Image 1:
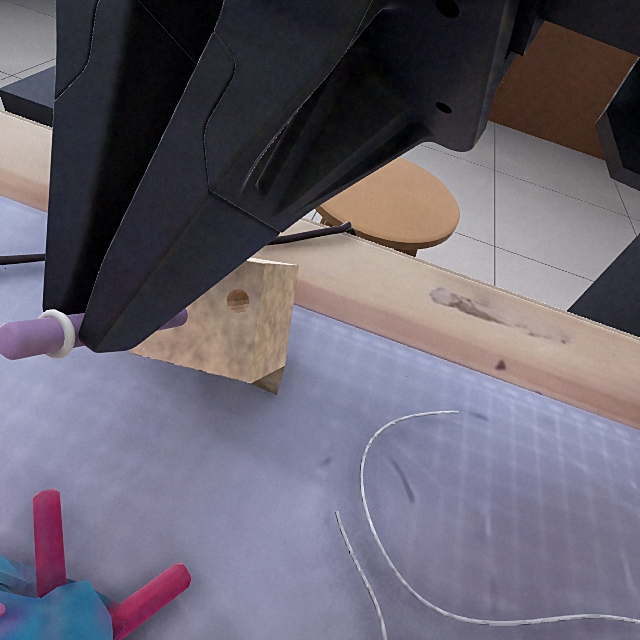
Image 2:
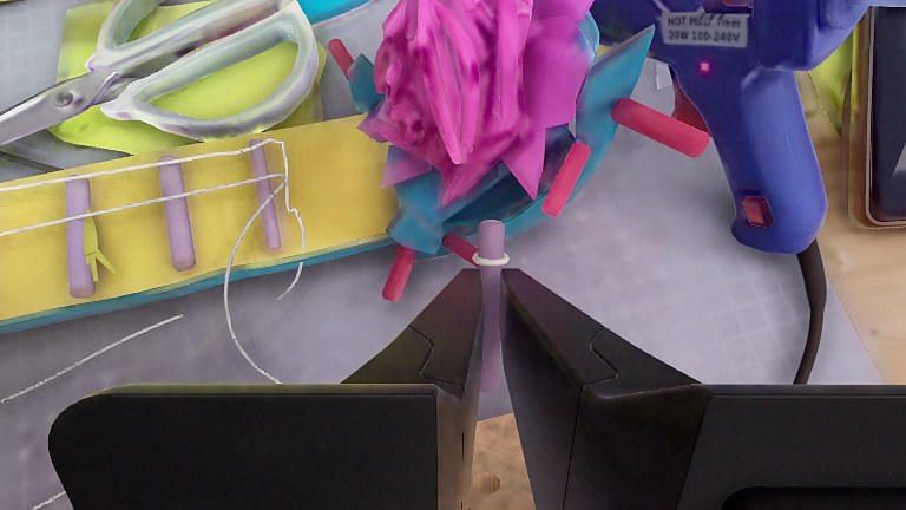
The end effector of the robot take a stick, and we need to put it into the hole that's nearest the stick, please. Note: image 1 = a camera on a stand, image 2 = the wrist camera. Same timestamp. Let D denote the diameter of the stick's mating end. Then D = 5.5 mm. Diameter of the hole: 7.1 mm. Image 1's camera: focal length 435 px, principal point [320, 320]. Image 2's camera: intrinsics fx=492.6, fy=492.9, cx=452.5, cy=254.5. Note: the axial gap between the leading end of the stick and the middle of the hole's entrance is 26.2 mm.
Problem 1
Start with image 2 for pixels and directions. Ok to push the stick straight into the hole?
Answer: No. Shift the stick 1.7 mm toward the camera. Then guide it straight in.
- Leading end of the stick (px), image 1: [179, 313]
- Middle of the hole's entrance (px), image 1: [237, 301]
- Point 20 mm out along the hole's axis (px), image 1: [198, 306]
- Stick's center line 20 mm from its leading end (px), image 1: [112, 324]
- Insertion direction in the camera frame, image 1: [0.30, -0.10, 0.95]
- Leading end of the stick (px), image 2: [487, 388]
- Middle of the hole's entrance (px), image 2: [485, 482]
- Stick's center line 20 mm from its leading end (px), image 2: [489, 309]
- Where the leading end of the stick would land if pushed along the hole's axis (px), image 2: [486, 477]
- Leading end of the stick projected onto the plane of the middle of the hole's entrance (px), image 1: [234, 306]
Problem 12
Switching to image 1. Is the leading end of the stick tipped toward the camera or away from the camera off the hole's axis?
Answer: Toward
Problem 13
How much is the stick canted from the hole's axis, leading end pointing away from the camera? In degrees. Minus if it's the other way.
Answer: -1.9
